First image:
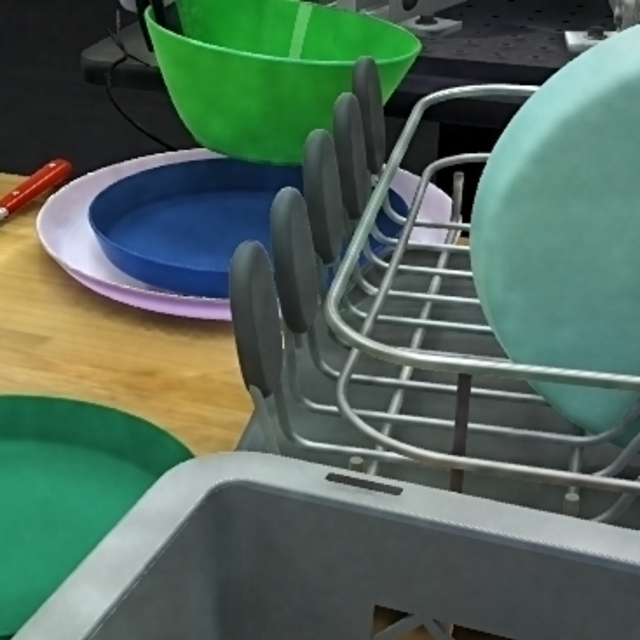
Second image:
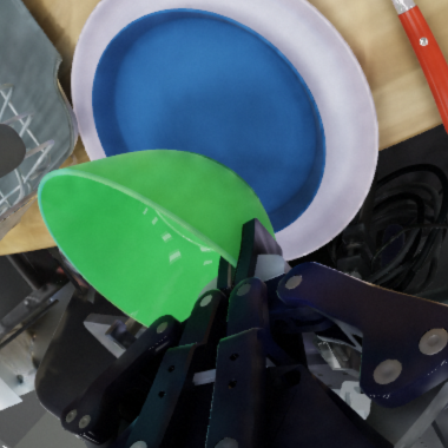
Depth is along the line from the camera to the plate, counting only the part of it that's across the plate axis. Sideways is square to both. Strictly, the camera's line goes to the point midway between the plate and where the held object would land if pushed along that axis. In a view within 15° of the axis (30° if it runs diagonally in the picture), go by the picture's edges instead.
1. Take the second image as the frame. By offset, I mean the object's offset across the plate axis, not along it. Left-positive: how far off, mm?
-33.1 mm
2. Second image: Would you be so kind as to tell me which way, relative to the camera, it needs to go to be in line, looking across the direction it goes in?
Toward the camera
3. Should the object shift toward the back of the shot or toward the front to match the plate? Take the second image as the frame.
Toward the front
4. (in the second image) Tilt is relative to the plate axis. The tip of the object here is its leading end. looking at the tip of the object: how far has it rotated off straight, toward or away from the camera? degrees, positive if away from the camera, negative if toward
-7°
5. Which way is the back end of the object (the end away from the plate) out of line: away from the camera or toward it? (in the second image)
Away from the camera
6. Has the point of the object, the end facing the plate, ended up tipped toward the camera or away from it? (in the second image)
Toward the camera
